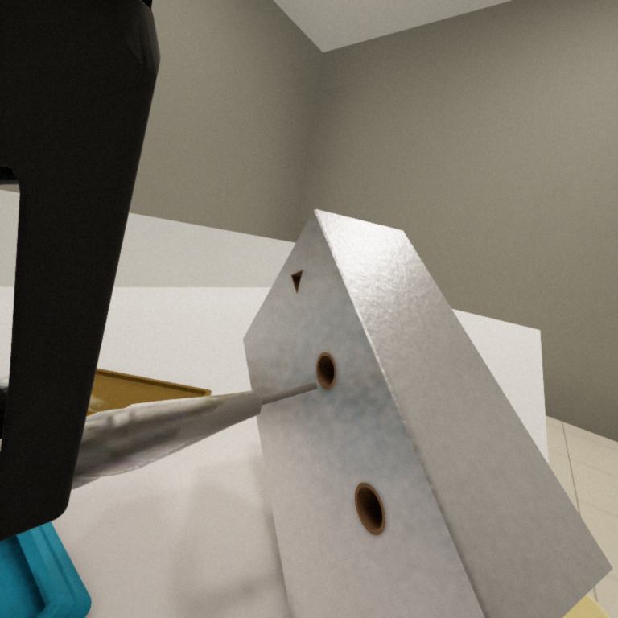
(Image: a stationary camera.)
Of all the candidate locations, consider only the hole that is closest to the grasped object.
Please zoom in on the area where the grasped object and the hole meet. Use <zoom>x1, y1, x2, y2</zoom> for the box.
<zoom>210, 310, 370, 470</zoom>
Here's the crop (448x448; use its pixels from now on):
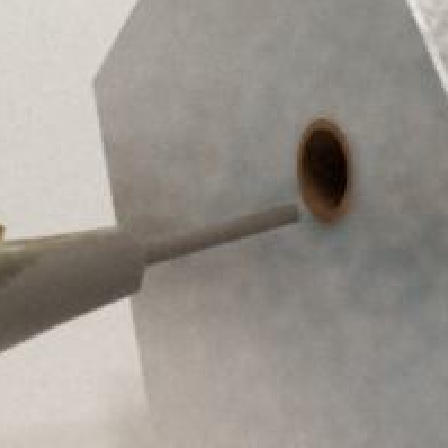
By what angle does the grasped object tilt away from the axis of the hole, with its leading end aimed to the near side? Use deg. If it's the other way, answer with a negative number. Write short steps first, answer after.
If it were straight, the grasped object would be seen about 59° from end-on
It's seen about 65° from end-on
Its back end leans 65 - 59 = 6° to the far side, so its leading end points to the near side
So: 6
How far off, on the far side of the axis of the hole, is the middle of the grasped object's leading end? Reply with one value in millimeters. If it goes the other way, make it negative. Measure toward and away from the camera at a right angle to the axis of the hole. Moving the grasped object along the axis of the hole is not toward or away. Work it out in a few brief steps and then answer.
Leading end at [295, 212], hole at [323, 170]
Gap along the axis ≈ 2.2 mm
Pushed straight in, it lands at [313, 210]
Its miss has a component of 13.4 px to the far side
Scale that way ≈ 5.19 px/mm
Offset = 13.4 / 5.19 = 2.6 mm
So: 2.6
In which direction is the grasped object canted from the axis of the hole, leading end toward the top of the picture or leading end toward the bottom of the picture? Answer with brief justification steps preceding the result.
Leading end at [295, 212]
20 mm back along its center line: [107, 264]
If it were straight, that would be at [110, 228]
The difference has a component of 36.7 px toward the bottom of the picture
At about 11.17 px/mm, that's 36.7 / 11.17 = 3.3 mm
Its back end leans asin(3.3 / 20) = 9° that way, so its leading end points toward the top of the picture
So: up
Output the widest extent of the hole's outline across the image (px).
85 px
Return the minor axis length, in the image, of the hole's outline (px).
45 px
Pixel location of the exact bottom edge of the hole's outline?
[326, 213]
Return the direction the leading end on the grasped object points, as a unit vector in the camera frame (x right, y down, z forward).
[0.88, -0.13, 0.45]
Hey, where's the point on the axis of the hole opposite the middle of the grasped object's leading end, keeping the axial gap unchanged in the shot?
[305, 171]
